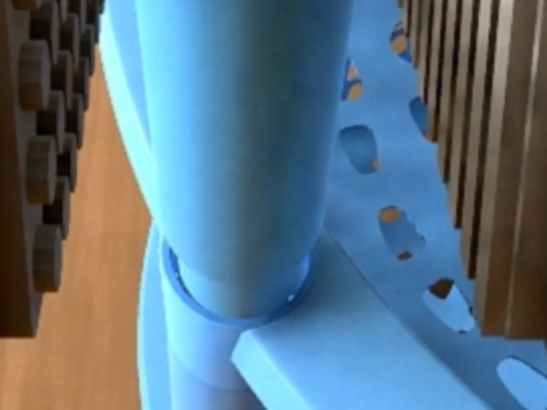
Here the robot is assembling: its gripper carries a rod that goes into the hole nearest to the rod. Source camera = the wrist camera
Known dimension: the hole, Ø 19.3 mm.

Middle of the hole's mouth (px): (240, 248)
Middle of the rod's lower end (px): (240, 260)
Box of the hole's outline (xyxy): [171, 184, 309, 316]
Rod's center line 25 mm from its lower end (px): (241, 184)
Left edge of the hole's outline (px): (171, 243)
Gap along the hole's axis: 1.4 mm
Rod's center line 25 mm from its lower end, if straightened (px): (245, 184)
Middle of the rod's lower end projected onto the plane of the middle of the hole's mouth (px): (240, 264)
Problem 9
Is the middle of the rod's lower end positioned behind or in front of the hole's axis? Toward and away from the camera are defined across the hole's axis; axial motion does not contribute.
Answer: In front
